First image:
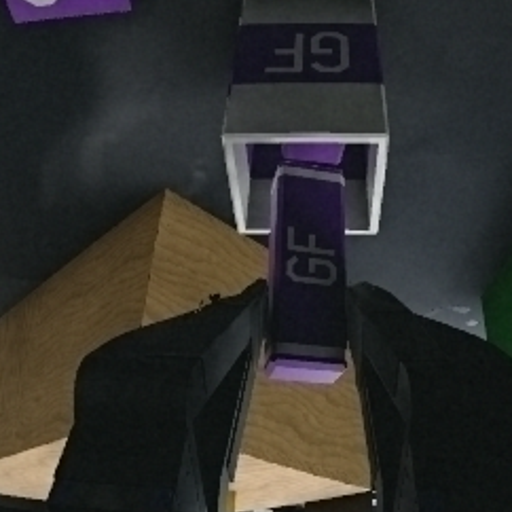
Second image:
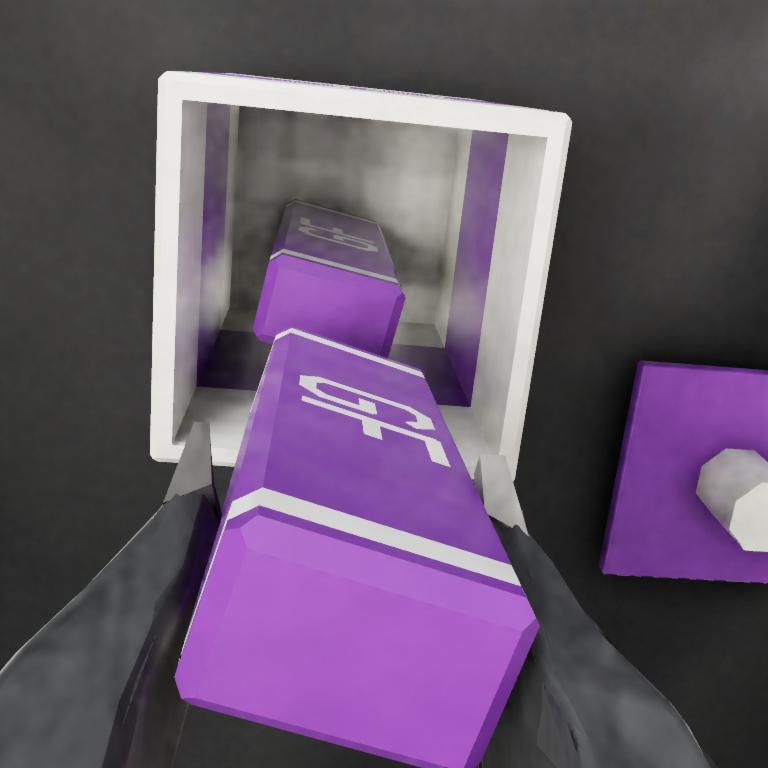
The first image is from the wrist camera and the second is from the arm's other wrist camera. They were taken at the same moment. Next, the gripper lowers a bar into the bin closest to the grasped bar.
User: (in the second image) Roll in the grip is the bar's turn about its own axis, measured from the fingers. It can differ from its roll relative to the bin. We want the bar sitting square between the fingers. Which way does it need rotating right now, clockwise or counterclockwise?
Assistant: It needs rotating counterclockwise, by 14.1°.
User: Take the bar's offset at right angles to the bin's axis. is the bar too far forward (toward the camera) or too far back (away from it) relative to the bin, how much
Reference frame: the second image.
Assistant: too far back, 11.4 mm
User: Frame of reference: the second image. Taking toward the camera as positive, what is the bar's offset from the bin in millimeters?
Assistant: -11.4 mm
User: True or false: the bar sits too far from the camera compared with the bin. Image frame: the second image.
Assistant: True
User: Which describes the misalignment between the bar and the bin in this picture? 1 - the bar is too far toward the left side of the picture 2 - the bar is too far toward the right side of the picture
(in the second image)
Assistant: 1
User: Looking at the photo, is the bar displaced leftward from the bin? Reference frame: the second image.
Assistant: Yes
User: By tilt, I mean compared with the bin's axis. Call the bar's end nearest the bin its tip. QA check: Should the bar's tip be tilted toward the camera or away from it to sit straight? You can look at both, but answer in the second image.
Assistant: The tip should be tilted 4.7° toward the camera.
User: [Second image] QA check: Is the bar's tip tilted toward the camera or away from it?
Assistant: The tip is tilted 4.7° away from the camera.
